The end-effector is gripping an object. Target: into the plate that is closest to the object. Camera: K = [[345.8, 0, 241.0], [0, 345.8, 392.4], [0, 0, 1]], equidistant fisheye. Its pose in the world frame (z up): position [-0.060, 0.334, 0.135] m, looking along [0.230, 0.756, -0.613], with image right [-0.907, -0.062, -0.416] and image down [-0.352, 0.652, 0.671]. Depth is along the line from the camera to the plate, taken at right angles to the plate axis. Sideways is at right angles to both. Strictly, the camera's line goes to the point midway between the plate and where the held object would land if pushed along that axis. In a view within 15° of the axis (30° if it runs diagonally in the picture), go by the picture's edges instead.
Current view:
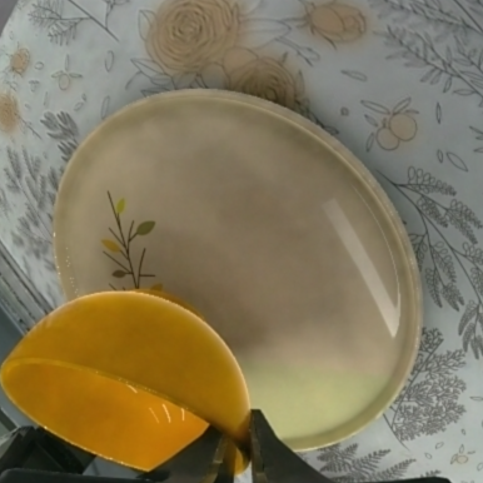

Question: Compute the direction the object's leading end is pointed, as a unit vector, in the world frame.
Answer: [0.23, -0.22, -0.95]

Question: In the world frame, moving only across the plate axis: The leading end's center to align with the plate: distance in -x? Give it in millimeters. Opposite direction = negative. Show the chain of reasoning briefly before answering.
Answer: Move right ≈ 8.4 mm, along [-0.80, 0.60, 0.00]
Move away from the camera ≈ -10.6 mm, along [0.60, 0.80, 0.00]
x: 8.4 × -0.8 + -10.6 × 0.6 = -13.1 mm
So: 13.1

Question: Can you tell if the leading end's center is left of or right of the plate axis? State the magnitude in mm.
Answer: left, 8.4 mm

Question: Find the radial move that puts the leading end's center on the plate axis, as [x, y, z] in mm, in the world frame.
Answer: [-13.0, -3.3, 0.0]

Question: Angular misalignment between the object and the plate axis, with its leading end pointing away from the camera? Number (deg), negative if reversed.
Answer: -2

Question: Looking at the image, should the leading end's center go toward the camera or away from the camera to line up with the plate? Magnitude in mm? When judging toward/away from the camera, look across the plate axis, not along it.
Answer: toward, 10.6 mm

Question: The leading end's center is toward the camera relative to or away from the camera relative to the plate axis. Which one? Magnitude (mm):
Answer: away, 10.6 mm

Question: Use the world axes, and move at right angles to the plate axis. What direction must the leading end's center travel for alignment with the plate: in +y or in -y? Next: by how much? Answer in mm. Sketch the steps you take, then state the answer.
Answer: Move right ≈ 8.4 mm, along [-0.80, 0.60, 0.00]
Move away from the camera ≈ -10.6 mm, along [0.60, 0.80, 0.00]
y: 8.4 × 0.6 + -10.6 × 0.8 = -3.4 mm
So: -y, 3.4 mm

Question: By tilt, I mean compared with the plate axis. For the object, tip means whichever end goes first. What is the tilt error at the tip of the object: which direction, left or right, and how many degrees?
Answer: Left, 19°

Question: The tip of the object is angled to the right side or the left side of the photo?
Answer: It is angled to the left side.
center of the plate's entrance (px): (195, 314)
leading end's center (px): (159, 327)
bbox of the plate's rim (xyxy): [54, 96, 413, 448]
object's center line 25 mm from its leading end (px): (142, 369)
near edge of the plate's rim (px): (360, 175)
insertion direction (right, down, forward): [0.42, -0.67, 0.61]
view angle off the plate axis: 47°
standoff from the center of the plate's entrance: 13.2 mm
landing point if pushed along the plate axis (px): (174, 313)
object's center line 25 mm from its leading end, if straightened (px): (128, 358)
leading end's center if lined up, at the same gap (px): (181, 329)
